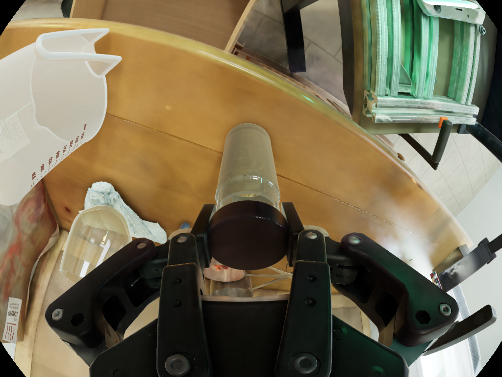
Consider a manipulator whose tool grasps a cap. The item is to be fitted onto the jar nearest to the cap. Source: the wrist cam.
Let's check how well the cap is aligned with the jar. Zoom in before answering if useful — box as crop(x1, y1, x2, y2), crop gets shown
crop(180, 150, 320, 290)
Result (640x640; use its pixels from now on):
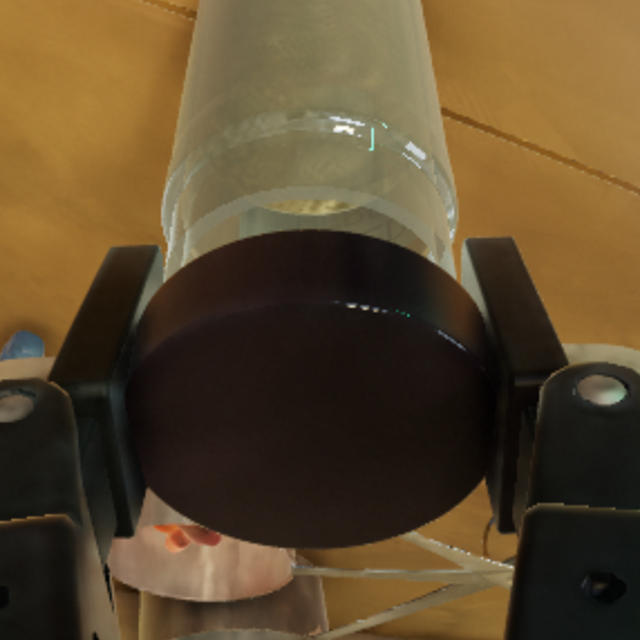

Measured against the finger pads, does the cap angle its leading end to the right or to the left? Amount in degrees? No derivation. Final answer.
0°

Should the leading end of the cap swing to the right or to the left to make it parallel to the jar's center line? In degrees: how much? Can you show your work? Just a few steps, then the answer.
Leading end at x=312, y=371
10 mm back along its center line: x=311, y=433
If it were straight, that would be at x=312, y=441
The difference has a component of 0.8 px to the left
At about 8.7 px/mm, that's 0.8 / 8.7 = 0.1 mm
Its back end leans asin(0.1 / 10) = 1° that way, so its leading end points to the right
Answer: 1° left

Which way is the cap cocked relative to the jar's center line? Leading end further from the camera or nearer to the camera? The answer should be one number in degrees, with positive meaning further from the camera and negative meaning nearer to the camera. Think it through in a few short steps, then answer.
Leading end at x=312, y=371
10 mm back along its center line: x=311, y=433
If it were straight, that would be at x=312, y=441
The difference has a component of 6.7 px nearer to the camera
At about 4.51 px/mm, that's 6.7 / 4.51 = 1.5 mm
Its back end leans asin(1.5 / 10) = 9° that way, so its leading end points further from the camera
Answer: 9

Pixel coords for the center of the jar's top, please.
x=310, y=294

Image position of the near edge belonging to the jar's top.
x=309, y=185

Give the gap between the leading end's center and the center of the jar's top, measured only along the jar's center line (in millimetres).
12.5

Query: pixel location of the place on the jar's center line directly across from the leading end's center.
x=310, y=371

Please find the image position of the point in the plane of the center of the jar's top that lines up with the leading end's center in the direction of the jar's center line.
x=311, y=293
